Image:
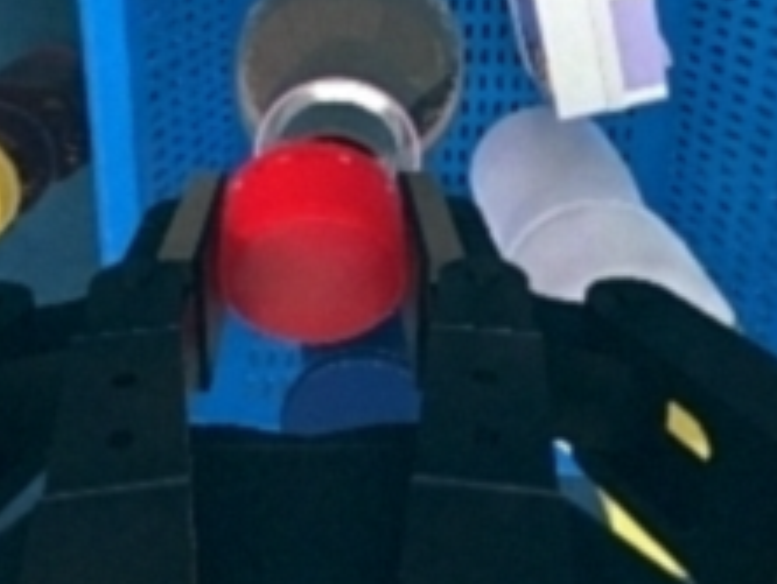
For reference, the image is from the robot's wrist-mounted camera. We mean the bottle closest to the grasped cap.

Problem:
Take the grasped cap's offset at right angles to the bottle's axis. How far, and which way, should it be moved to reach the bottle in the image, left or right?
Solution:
2.8 mm right
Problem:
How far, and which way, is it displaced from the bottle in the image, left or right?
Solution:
2.8 mm left
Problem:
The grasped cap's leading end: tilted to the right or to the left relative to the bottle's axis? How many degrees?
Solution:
7° left
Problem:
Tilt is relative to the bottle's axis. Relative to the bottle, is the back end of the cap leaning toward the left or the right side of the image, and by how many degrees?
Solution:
Toward the right side, 7 degrees
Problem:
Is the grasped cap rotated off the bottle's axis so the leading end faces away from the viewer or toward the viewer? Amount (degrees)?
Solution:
14° toward
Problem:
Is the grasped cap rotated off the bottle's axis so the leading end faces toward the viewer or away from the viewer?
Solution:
Toward
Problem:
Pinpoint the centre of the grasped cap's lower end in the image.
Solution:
(312, 213)
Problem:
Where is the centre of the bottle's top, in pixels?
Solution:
(332, 191)
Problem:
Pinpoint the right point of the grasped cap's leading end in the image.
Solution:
(400, 221)
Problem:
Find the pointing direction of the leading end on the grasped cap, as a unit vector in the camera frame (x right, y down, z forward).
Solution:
[-0.01, -0.54, 0.84]
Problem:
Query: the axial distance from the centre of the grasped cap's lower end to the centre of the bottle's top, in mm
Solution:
9.1
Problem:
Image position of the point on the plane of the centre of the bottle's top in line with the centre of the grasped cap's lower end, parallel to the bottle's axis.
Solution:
(316, 192)
